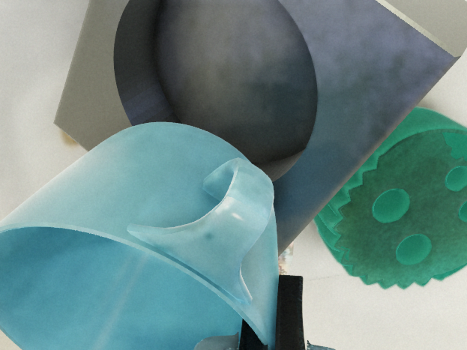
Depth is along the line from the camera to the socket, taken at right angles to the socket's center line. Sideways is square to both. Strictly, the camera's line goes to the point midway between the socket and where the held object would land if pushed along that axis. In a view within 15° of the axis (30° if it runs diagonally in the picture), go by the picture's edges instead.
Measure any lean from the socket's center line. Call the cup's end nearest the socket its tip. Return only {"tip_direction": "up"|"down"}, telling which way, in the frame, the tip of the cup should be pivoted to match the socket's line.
{"tip_direction": "down"}
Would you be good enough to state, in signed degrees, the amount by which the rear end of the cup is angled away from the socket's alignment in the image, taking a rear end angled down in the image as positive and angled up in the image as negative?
+16°
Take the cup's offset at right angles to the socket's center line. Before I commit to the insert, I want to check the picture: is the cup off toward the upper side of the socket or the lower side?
It's off toward the lower side in the picture.
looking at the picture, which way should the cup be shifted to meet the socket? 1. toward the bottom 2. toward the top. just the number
2
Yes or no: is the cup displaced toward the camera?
No
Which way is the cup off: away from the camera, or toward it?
away
